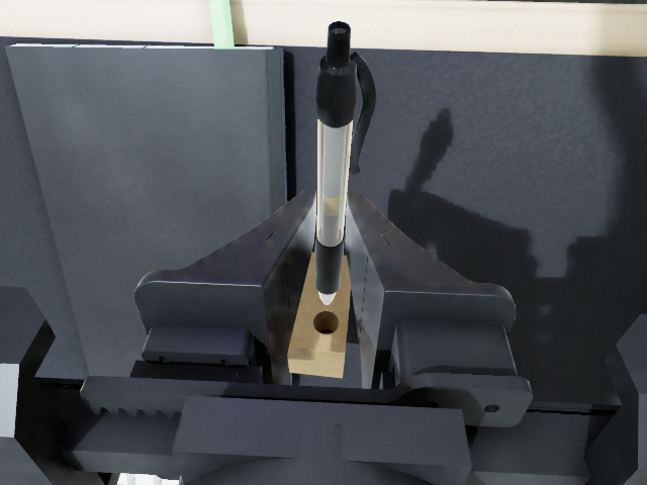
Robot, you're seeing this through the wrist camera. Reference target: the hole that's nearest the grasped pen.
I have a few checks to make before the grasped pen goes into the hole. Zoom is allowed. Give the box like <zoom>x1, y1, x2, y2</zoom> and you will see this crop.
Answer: <zoom>270, 220, 390, 340</zoom>
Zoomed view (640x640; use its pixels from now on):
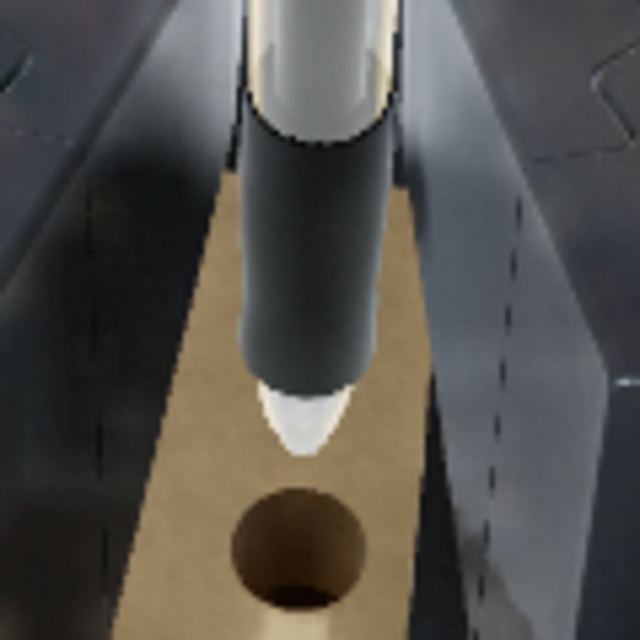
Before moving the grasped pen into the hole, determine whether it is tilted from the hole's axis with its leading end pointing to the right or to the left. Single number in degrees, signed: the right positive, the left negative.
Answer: 0
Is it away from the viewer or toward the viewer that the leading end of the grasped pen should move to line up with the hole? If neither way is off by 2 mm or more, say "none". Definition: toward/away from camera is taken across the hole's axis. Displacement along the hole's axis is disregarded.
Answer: none
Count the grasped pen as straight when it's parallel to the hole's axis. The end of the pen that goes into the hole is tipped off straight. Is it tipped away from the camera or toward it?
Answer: away
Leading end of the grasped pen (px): (302, 436)
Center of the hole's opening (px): (298, 549)
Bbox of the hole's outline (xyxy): [230, 487, 367, 612]
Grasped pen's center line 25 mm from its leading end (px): (308, 295)
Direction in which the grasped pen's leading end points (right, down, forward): [-0.02, 0.55, 0.84]
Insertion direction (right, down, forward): [-0.01, 0.59, 0.81]
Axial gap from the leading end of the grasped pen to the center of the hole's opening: 21.2 mm
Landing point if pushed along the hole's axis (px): (299, 548)
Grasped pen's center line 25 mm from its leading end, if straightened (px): (306, 281)
